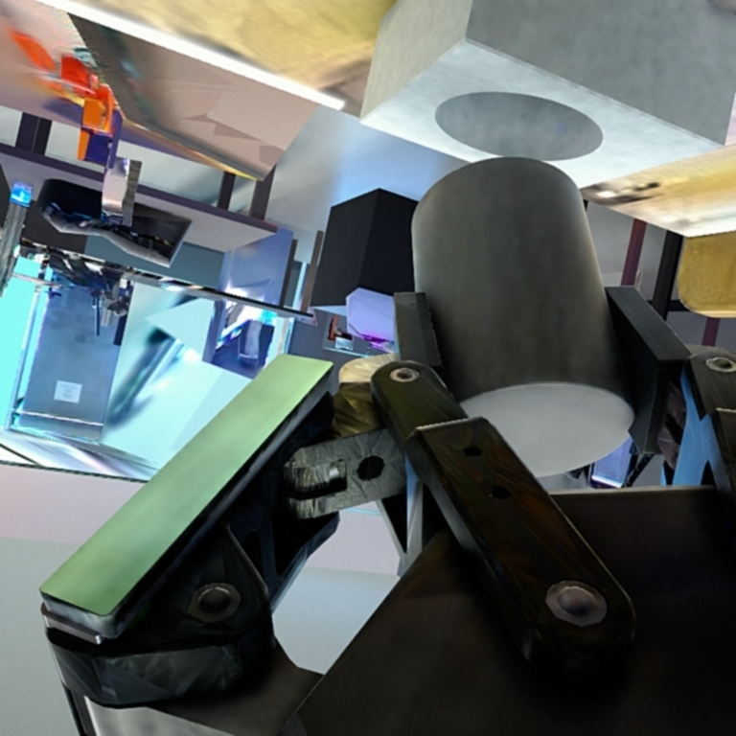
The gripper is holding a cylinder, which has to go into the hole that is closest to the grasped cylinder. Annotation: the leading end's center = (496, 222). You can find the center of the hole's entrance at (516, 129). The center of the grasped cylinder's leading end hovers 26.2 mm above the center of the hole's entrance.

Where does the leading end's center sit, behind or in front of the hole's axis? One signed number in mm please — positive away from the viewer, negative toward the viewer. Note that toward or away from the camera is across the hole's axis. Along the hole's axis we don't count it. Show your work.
Leading end at (496, 222), hole at (516, 129)
Gap along the axis ≈ 26.2 mm
Pushed straight in, it lands at (517, 122)
Its miss has a component of 7.6 px toward the viewer
Scale that way ≈ 1.51 px/mm
Offset = 7.6 / 1.51 = 5.0 mm
=> -5.0
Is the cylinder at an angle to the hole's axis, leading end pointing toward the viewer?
No
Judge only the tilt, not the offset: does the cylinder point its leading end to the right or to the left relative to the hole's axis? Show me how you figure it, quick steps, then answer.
Leading end at (496, 222)
50 mm back along its center line: (521, 390)
If it were straight, that would be at (455, 414)
The difference has a component of 55.2 px to the right
At about 4.32 px/mm, that's 55.2 / 4.32 = 12.8 mm
Its rear end leans asin(12.8 / 50) = 15° that way, so its leading end points to the left
=> Left
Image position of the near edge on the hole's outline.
(524, 94)
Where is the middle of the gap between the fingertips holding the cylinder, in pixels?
(508, 324)
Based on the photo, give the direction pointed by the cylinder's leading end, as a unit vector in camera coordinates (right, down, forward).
[-0.01, -0.84, 0.54]
